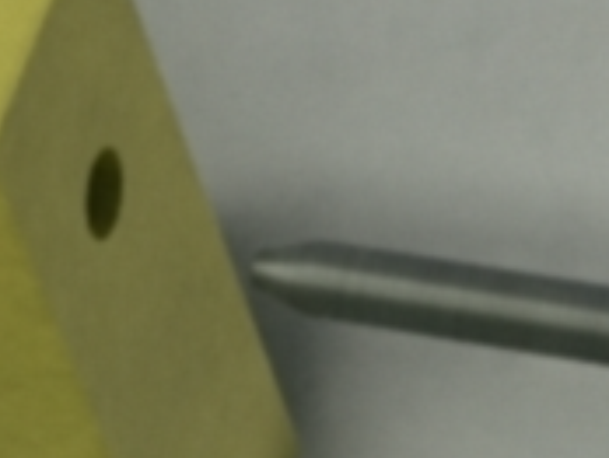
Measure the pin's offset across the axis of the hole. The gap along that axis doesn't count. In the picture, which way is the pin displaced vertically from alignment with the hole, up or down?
Down
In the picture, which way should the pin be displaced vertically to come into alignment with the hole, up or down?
Up
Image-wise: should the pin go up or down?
Up
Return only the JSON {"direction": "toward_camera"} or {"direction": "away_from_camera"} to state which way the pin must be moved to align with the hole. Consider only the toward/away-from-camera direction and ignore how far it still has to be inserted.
{"direction": "away_from_camera"}
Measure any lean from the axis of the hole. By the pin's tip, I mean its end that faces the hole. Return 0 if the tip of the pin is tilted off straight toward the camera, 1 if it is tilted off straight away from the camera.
0
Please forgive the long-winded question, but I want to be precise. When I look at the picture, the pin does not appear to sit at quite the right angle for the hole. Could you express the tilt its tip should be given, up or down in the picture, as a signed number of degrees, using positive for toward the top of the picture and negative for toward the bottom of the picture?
-3°
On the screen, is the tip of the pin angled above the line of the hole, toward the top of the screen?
Yes
